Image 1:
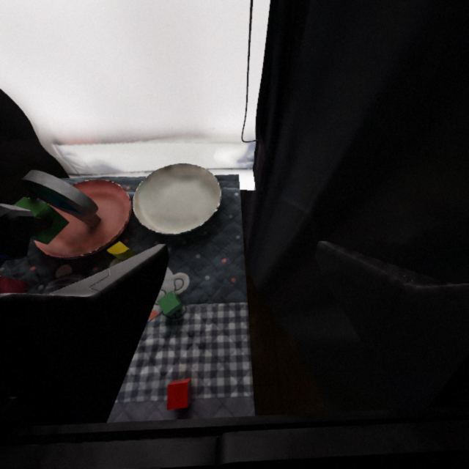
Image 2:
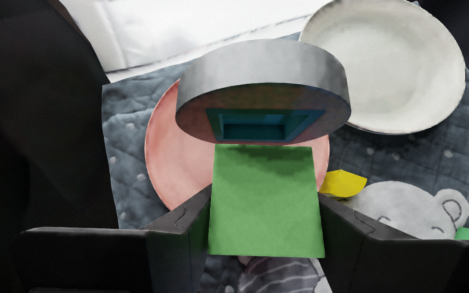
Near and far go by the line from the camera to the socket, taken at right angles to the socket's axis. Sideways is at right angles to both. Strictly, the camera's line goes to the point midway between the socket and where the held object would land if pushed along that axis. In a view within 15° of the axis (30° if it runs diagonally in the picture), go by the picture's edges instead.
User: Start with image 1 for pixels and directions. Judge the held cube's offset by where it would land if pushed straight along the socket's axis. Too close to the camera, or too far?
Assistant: Too close.

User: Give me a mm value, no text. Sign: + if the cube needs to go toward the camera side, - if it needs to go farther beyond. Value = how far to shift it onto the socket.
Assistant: -1.5

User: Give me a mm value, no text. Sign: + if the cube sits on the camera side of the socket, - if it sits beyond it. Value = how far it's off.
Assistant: 1.5

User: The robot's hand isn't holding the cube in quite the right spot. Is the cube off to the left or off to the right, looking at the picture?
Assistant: It's off to the left.

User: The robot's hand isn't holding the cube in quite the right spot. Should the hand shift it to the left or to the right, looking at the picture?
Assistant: It should shift it to the right.

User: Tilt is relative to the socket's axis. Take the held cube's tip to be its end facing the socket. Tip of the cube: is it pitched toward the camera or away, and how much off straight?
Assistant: Away, 3.1°

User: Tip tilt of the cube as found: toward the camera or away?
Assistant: As found, the tip is tilted 3.1° away from the camera.

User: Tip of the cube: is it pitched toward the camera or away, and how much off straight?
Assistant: Away, 3.1°

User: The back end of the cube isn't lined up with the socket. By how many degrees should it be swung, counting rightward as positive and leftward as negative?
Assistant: +5.3°

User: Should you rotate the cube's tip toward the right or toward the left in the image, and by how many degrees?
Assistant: Toward the left, 5.3°

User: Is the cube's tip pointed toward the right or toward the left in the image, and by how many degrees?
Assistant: Toward the right, 5.3°
